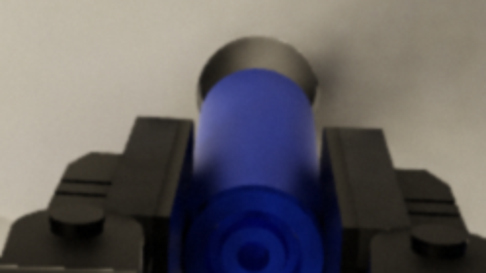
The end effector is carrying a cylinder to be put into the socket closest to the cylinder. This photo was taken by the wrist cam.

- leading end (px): (256, 122)
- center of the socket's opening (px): (258, 95)
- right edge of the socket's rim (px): (319, 97)
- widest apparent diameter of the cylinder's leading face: 115 px
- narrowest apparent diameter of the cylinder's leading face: 109 px
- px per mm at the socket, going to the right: 7.1
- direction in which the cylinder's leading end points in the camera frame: [0.08, -0.23, 0.97]
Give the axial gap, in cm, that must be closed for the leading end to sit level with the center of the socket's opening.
Unclear from nearly end-on: probably 0.00 to 1.90 cm. A side view would help.
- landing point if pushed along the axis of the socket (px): (256, 115)
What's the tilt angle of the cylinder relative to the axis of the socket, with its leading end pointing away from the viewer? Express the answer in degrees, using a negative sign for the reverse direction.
-1
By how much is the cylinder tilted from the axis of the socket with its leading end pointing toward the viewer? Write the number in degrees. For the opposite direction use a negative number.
1
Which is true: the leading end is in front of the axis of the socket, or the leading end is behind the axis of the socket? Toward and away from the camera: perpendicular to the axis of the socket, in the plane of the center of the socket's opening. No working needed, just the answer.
behind
